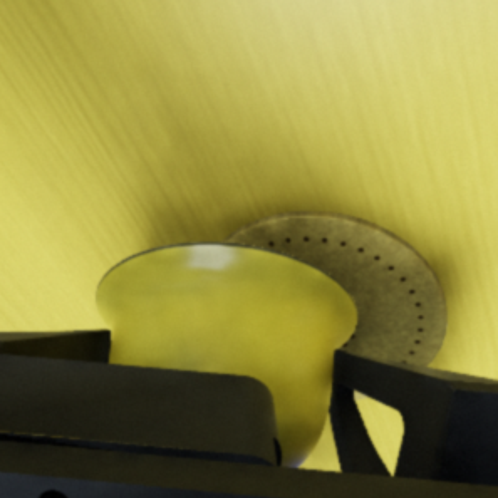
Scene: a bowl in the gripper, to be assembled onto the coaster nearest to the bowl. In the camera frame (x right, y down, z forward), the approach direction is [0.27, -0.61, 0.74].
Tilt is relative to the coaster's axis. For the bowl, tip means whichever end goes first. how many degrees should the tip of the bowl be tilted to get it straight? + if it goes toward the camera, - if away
-17.6°
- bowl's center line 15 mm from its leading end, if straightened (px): (213, 348)
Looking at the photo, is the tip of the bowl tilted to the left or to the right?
To the left.
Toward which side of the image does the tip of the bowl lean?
Left
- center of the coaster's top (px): (311, 324)
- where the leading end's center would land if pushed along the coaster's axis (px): (235, 286)
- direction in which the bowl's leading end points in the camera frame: [0.08, -0.84, 0.53]
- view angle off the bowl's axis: 62.3 degrees
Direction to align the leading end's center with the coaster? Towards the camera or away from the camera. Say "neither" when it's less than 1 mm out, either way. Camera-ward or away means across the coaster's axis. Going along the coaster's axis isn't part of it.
away
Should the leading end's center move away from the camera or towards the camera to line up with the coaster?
away
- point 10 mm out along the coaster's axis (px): (308, 342)
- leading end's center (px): (224, 317)
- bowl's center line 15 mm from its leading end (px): (221, 357)
